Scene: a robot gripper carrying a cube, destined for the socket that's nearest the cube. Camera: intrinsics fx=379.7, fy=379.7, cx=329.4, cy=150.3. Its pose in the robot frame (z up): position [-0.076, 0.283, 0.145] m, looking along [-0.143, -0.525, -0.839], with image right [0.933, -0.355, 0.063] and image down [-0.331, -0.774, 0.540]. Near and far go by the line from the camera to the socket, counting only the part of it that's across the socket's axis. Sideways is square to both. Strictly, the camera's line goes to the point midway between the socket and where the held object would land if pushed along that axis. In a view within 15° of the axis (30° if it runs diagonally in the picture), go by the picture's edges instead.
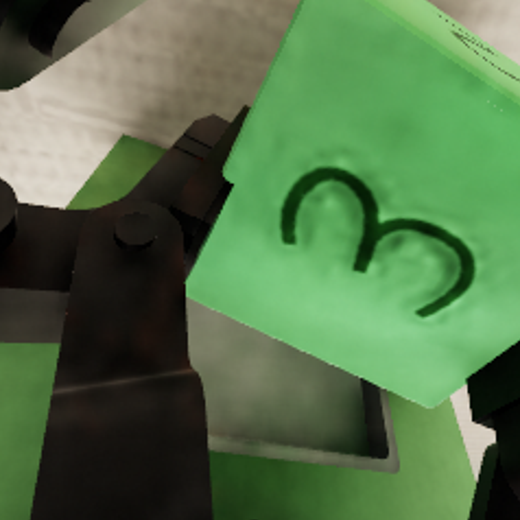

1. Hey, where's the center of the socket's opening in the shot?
[277, 317]
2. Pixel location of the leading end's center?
[325, 250]
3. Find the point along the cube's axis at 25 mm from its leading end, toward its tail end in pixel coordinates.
[370, 197]
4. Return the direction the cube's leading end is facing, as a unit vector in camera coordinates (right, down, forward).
[-0.51, 0.72, 0.47]
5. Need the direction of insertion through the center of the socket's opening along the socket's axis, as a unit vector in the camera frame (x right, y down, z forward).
[-0.46, 0.76, 0.46]
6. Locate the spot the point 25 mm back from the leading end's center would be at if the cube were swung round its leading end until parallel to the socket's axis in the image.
[365, 193]
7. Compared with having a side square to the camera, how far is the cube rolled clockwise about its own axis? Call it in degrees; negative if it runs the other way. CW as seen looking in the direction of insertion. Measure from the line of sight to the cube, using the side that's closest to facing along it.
-22
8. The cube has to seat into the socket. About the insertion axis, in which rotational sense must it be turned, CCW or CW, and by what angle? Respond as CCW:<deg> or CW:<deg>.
CCW:10
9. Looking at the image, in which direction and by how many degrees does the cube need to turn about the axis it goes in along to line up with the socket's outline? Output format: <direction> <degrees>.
counterclockwise 10
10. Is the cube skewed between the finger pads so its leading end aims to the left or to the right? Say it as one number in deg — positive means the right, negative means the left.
-3
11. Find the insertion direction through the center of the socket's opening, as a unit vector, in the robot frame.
[-0.74, -0.67, 0.00]
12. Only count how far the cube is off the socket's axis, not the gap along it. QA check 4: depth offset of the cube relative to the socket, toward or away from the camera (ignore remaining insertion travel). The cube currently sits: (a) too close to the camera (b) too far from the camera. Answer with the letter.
b
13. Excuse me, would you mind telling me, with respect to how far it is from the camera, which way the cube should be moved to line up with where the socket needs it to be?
Nearer the camera
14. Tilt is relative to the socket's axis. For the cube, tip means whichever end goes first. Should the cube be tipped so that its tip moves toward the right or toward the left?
Its tip should move toward the right.
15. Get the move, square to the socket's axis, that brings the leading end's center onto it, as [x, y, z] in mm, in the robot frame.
[-1.9, 2.1, 4.9]
